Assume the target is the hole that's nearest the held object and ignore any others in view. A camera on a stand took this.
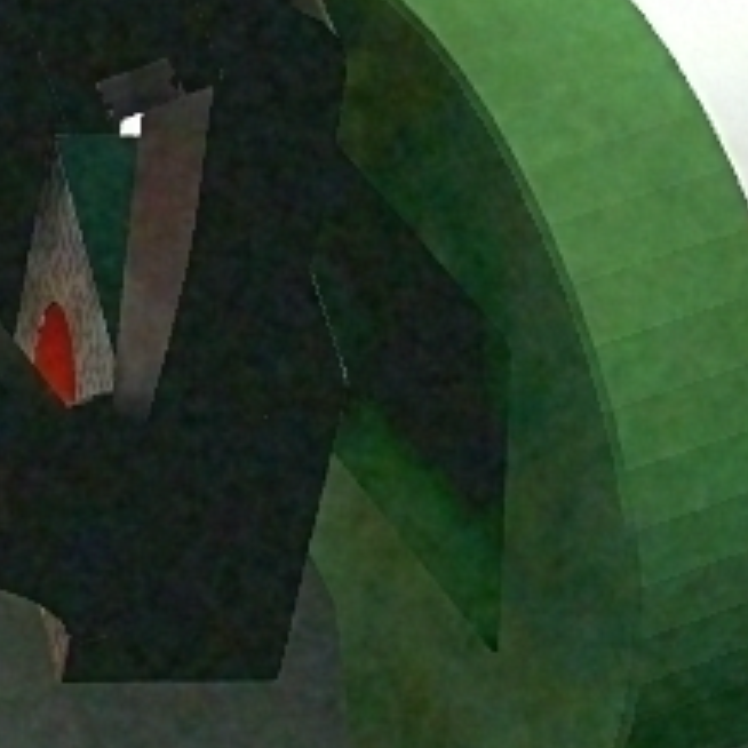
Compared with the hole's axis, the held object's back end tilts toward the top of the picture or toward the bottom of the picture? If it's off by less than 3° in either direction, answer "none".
Up
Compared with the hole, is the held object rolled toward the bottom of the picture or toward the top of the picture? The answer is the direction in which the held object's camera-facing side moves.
Down
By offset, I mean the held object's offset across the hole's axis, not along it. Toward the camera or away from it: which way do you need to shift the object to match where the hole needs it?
Toward
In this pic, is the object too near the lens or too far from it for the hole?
Too far
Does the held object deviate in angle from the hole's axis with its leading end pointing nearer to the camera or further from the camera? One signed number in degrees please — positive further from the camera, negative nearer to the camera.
-4
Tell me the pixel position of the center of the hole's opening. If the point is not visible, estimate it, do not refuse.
x=403, y=385
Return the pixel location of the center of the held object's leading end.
x=273, y=407
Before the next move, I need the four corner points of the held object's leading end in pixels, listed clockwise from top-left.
x=268, y=130, x=352, y=382, x=278, y=688, x=204, y=430
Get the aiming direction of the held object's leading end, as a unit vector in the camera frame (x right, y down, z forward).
[0.99, 0.00, 0.16]
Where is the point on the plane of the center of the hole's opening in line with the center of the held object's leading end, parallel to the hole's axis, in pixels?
x=386, y=370
